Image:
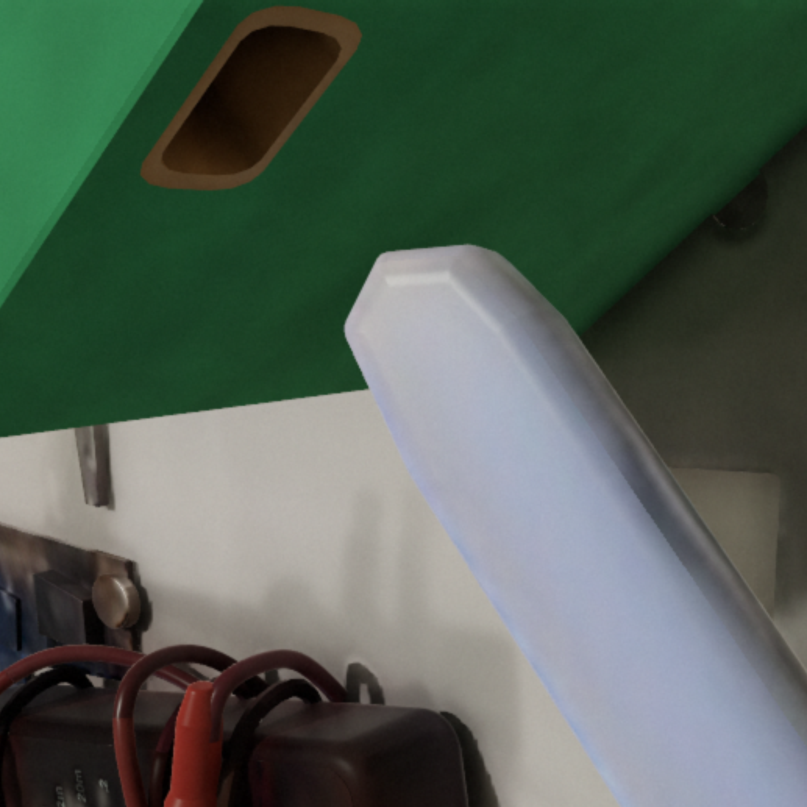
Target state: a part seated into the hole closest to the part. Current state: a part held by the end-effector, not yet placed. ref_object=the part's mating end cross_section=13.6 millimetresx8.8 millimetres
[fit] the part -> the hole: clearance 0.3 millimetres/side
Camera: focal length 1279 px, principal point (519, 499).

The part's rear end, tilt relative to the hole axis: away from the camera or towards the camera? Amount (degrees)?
1 degree away

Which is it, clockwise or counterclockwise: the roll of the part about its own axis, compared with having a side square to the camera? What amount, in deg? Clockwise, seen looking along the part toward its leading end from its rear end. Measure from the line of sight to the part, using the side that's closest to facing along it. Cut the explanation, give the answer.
20 degrees counterclockwise

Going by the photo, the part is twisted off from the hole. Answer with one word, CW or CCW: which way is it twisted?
CW

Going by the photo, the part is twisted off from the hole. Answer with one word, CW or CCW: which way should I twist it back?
CCW

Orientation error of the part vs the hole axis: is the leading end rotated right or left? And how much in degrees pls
1 degree left
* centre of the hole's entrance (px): (251, 105)
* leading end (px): (392, 263)
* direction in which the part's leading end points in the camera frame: [-0.54, -0.82, 0.20]
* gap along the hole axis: 15.9 mm
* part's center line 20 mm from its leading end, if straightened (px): (550, 507)
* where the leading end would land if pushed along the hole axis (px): (278, 86)
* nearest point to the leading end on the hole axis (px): (364, 282)
